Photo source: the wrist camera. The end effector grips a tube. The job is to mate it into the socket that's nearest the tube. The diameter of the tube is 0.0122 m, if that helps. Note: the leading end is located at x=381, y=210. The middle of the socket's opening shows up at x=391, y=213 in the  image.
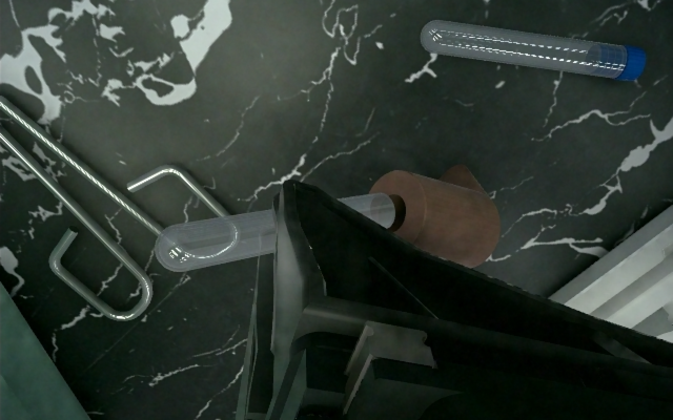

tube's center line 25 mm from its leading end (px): x=323, y=221
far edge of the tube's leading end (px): x=368, y=208
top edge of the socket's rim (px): x=395, y=194
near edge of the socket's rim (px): x=405, y=216
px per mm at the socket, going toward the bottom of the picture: 3.0
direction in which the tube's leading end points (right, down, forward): [0.75, -0.13, 0.65]
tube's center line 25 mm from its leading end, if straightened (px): x=321, y=198
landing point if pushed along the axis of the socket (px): x=390, y=212
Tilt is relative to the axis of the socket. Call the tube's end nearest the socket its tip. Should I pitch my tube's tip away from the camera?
No.
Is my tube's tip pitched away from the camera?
Yes.
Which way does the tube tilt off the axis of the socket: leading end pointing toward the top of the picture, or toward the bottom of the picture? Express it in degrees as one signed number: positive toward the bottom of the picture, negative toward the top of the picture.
-16
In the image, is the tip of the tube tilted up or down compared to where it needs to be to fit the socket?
up
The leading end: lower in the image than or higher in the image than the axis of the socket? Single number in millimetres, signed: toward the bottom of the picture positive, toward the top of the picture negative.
0
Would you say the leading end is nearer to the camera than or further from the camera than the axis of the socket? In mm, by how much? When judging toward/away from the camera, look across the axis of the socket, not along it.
0 mm
